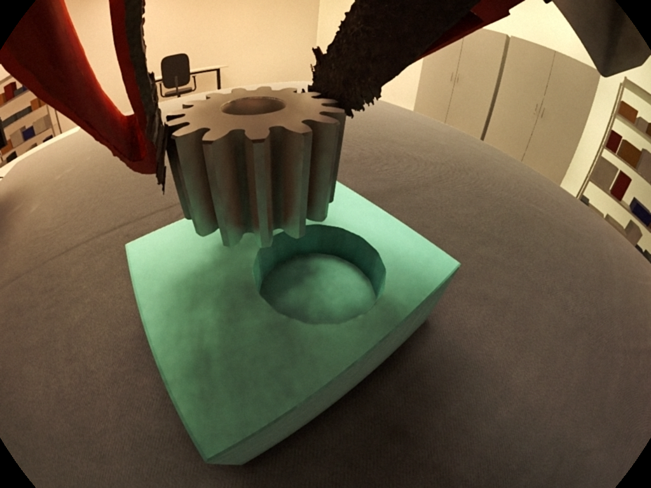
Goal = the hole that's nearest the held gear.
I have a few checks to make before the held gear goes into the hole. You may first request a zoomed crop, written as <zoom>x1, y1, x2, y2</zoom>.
<zoom>130, 50, 530, 450</zoom>
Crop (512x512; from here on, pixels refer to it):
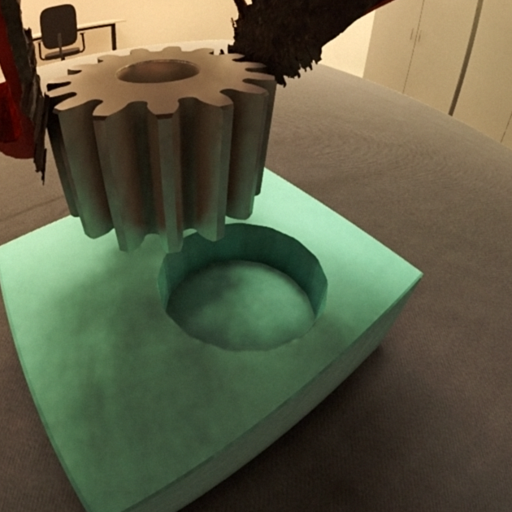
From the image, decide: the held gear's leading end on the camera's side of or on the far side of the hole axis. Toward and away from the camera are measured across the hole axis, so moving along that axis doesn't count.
Far side
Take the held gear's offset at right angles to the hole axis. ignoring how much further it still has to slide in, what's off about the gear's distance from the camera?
it's too far
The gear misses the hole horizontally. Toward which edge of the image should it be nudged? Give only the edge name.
right
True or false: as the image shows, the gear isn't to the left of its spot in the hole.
False
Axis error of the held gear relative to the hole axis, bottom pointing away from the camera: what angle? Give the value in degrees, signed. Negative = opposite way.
4
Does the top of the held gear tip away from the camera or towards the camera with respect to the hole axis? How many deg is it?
Towards, 4°
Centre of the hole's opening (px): (243, 276)
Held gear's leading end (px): (163, 183)
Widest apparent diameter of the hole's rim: 170 px
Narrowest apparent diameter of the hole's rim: 127 px
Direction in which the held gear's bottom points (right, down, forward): [-0.10, 0.69, 0.72]
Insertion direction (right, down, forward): [-0.07, 0.74, 0.67]
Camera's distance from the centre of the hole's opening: 8.4 cm
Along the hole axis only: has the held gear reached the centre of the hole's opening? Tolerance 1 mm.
No
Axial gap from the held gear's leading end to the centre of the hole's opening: 23 mm
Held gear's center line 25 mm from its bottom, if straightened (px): (157, 70)
